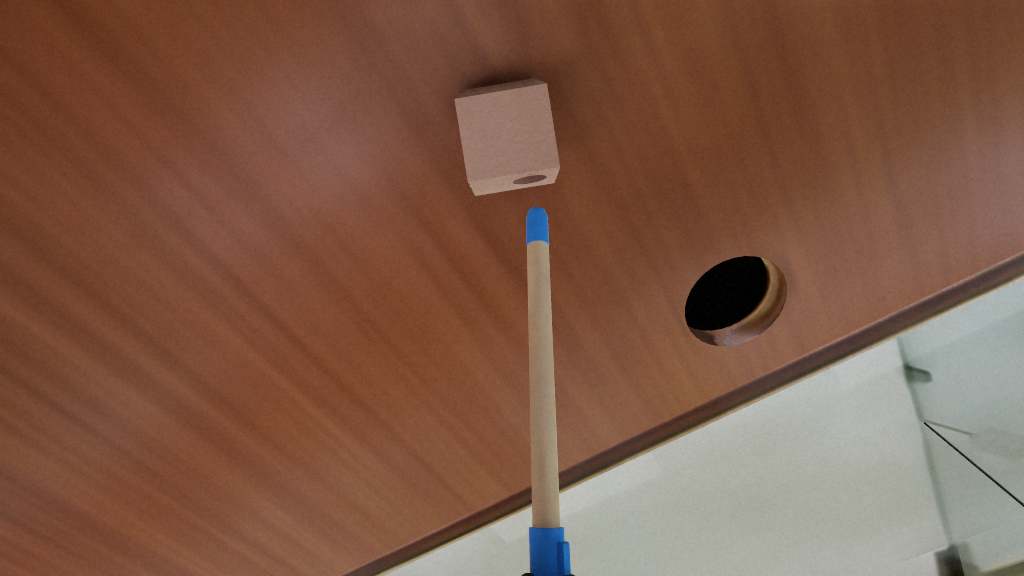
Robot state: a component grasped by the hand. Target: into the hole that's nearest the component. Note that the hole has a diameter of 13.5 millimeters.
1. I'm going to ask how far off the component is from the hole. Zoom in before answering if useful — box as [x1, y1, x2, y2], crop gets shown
[500, 140, 650, 290]
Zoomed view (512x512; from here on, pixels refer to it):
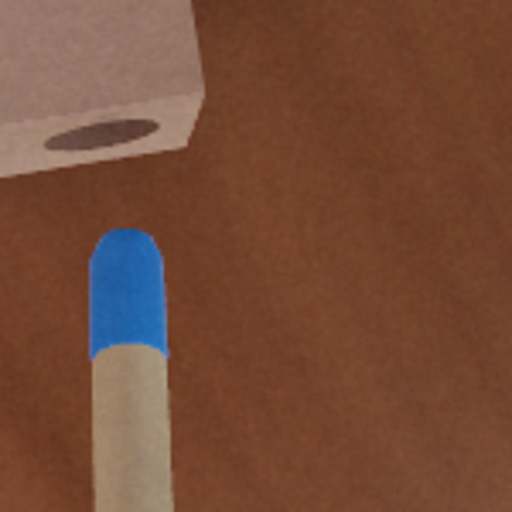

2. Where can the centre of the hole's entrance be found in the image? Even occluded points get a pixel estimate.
(101, 136)

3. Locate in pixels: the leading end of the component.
(125, 243)

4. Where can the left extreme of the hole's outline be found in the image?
(42, 146)

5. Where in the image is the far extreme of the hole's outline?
(103, 147)

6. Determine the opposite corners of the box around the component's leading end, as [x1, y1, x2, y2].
[92, 225, 158, 261]

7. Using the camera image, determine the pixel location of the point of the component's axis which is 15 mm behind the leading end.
(129, 366)

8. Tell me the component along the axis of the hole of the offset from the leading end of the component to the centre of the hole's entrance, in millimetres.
14 mm

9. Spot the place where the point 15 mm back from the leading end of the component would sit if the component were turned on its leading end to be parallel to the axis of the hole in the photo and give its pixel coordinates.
(147, 381)

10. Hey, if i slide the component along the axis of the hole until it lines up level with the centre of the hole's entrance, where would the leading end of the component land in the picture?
(105, 116)

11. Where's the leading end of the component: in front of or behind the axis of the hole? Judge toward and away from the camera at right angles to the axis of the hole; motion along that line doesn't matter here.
In front

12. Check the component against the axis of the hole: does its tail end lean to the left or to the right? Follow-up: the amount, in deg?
Left, 6°

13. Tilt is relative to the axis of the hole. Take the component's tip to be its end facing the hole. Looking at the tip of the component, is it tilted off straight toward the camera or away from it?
Away

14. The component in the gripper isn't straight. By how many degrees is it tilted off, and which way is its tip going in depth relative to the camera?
26°, tip away from the camera
